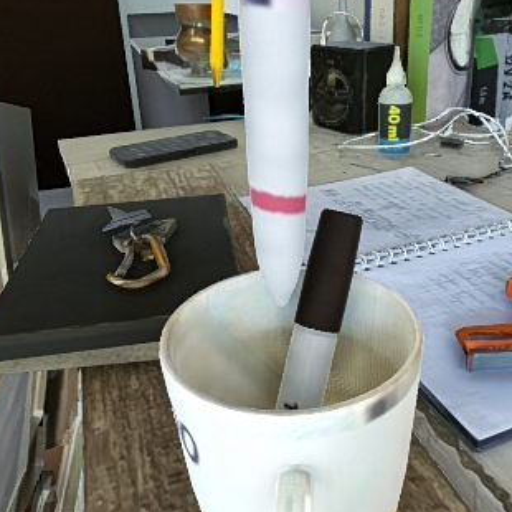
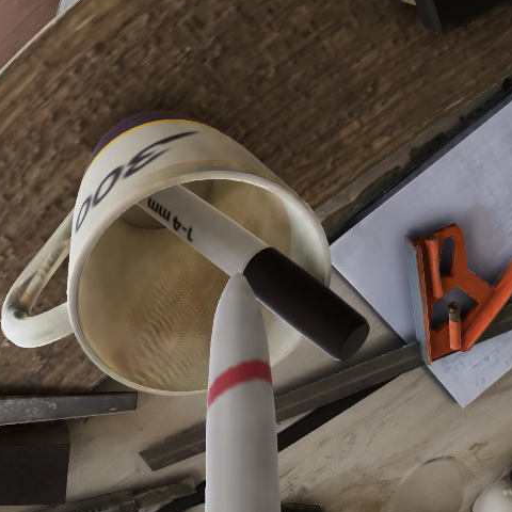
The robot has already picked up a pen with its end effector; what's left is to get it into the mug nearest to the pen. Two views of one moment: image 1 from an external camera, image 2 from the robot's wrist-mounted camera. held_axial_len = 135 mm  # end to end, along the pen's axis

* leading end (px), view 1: (281, 306)
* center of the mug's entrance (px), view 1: (291, 328)
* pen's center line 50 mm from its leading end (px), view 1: (278, 188)
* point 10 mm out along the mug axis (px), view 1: (289, 302)
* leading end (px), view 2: (237, 274)
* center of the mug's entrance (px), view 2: (203, 295)
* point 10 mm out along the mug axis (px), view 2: (211, 313)
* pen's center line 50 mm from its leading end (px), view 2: (240, 402)
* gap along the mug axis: 1 mm
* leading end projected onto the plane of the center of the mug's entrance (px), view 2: (236, 271)
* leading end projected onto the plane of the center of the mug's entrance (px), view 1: (281, 309)

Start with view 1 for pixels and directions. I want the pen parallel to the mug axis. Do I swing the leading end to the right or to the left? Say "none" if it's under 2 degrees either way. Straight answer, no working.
none

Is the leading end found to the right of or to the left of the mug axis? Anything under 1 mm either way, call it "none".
left

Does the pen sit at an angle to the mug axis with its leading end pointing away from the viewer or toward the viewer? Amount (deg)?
away, 17 degrees

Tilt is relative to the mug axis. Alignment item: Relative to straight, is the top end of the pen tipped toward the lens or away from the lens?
The top end is tipped 17° toward the lens.

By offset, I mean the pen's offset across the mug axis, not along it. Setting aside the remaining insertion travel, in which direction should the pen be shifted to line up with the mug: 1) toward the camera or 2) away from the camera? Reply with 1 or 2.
1

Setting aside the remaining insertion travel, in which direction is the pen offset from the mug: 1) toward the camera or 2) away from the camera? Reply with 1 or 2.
2

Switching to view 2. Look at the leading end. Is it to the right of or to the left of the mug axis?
right
